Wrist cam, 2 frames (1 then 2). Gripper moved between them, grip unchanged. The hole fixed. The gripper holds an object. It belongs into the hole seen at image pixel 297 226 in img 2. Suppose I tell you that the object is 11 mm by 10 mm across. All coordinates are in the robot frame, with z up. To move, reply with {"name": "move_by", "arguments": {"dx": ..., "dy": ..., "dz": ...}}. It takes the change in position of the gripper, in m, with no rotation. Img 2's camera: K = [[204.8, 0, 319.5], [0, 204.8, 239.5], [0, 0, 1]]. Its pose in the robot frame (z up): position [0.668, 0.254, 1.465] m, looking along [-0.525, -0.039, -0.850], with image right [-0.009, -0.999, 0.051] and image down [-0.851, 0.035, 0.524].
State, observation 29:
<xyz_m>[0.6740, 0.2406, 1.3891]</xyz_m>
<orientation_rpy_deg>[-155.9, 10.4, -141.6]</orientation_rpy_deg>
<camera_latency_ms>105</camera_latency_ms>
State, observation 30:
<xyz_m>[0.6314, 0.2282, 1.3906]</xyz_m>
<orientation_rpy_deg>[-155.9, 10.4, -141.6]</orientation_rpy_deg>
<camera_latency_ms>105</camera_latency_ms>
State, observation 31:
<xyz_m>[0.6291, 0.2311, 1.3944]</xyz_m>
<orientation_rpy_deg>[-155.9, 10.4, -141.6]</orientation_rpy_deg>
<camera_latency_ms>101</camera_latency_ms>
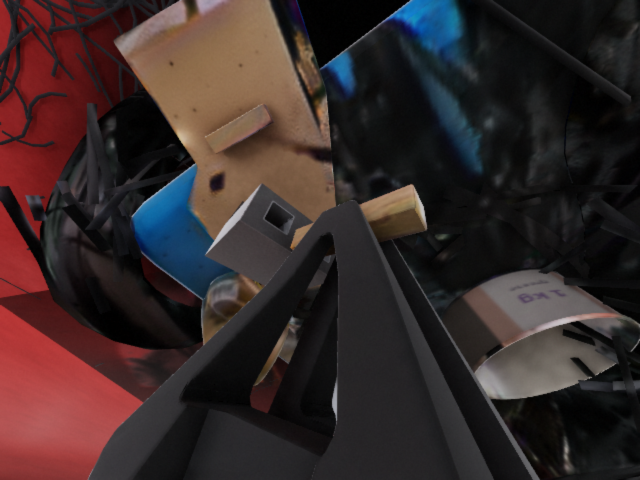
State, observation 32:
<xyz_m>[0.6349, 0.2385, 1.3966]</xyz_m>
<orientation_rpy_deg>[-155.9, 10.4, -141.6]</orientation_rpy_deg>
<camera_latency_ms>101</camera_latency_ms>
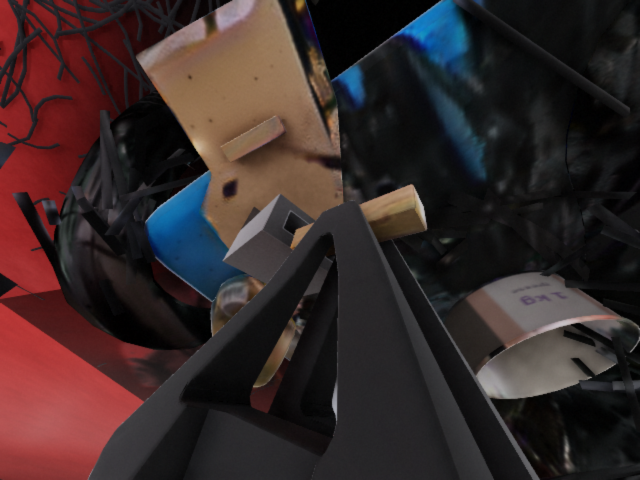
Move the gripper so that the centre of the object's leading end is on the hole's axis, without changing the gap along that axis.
{"name": "move_by", "arguments": {"dx": 0.0060, "dy": -0.0015, "dz": -0.0107}}
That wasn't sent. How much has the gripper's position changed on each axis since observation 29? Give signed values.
[-0.0391, -0.0021, 0.0075]
